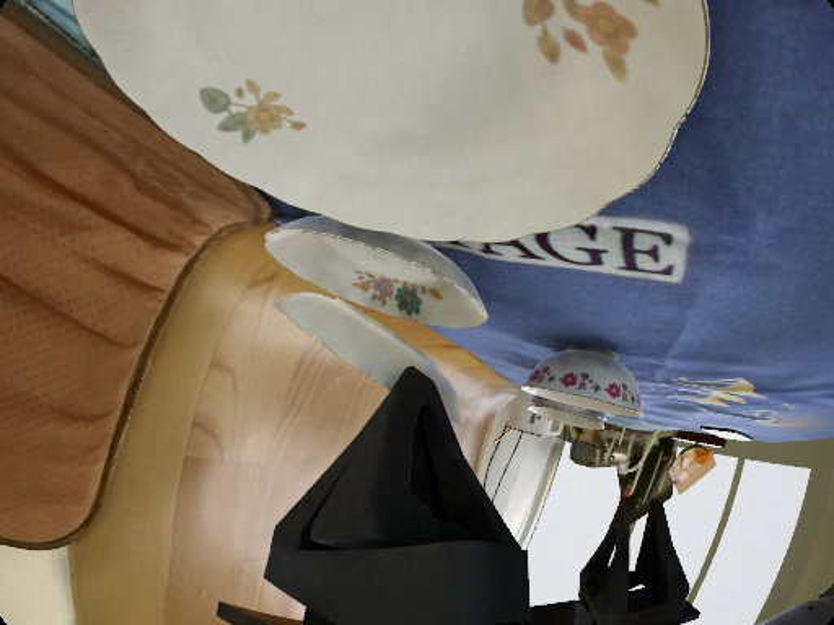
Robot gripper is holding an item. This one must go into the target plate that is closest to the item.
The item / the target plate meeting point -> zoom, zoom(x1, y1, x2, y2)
zoom(200, 30, 620, 450)
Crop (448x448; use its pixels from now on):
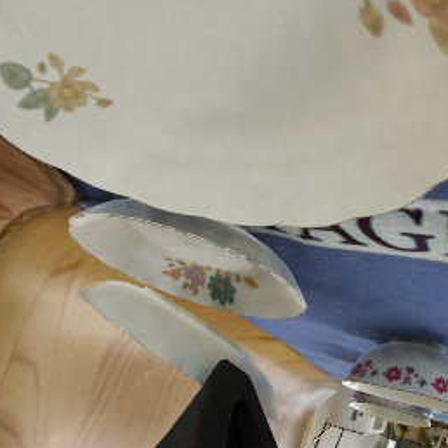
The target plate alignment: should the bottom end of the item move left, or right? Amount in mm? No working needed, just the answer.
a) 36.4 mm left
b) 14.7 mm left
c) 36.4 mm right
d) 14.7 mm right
b
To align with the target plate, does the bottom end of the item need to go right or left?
left
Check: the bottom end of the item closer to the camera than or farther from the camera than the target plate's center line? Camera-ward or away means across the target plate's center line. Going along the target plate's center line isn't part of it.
farther
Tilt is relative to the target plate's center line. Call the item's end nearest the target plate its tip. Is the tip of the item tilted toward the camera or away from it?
toward
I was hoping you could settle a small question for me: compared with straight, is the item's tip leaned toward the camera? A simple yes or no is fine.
Yes
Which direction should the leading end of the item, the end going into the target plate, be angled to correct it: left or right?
left
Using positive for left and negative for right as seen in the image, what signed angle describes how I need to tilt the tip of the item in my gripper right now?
14.6°
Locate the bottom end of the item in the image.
(199, 323)
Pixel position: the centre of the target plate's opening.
(183, 275)
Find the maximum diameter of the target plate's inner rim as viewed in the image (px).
241 px
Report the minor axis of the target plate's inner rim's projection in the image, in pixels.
60 px
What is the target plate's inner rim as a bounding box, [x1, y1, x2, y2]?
[72, 216, 299, 316]
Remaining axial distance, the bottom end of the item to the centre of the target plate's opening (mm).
17.2 mm
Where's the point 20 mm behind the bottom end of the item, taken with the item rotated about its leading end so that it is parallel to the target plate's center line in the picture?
(186, 363)
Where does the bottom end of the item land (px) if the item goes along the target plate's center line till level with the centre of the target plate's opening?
(210, 290)
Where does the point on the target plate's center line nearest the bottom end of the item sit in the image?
(170, 310)
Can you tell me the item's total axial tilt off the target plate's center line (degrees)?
15.2 degrees
